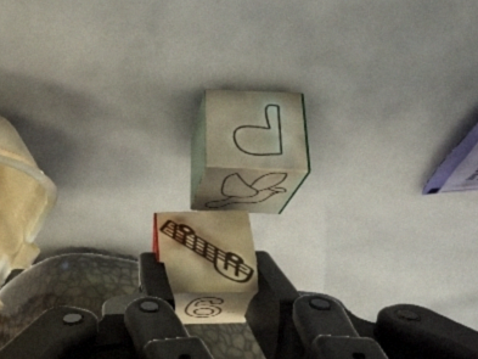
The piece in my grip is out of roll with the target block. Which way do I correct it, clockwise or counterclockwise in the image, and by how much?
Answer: Clockwise, by 4.2°.

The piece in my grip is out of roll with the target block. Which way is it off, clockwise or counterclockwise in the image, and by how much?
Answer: Counterclockwise, by 4.2°.

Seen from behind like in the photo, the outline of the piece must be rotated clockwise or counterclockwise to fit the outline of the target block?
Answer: clockwise

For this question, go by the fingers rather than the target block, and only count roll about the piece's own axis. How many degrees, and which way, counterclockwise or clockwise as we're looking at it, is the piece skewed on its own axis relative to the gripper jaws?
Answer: 3.8 degrees counterclockwise

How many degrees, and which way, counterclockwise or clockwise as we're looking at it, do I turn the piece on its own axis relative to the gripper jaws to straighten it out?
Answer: 3.8 degrees clockwise

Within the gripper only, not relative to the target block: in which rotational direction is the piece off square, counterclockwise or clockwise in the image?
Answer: Counterclockwise

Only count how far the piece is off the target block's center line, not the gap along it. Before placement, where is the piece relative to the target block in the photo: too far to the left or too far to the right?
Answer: It's too far to the left.

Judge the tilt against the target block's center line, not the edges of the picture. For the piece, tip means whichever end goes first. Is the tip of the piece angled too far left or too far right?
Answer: Too far left

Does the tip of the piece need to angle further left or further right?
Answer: Further right

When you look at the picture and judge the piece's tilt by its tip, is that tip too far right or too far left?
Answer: The tip is too far left.

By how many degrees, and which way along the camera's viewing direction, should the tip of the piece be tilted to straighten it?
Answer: 4.5° toward the camera

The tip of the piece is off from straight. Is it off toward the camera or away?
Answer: away

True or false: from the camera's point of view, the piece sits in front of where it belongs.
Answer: False
